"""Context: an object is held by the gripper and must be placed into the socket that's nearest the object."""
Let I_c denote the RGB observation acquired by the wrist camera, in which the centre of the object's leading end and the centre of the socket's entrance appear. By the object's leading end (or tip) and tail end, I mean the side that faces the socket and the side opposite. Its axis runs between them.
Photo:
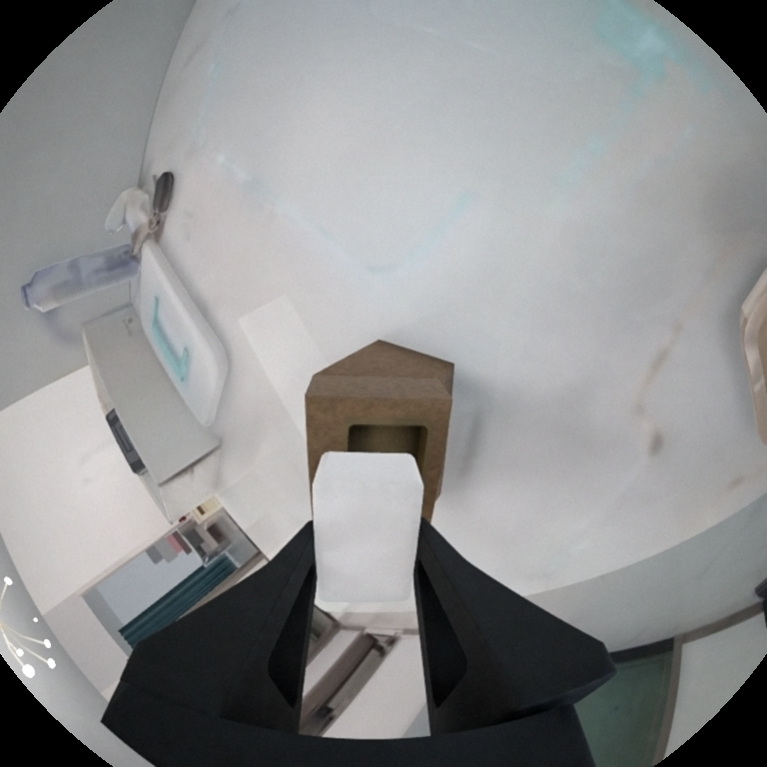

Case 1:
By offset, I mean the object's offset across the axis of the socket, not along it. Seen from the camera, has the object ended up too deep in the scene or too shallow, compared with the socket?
Too shallow

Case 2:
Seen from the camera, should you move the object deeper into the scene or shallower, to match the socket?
Deeper

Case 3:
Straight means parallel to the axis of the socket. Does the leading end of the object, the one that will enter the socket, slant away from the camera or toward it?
away

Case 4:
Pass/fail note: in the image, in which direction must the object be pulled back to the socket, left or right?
Right

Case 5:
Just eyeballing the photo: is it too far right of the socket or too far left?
It's too far left.

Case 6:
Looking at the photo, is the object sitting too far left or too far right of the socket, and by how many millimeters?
Too far left, 9 mm
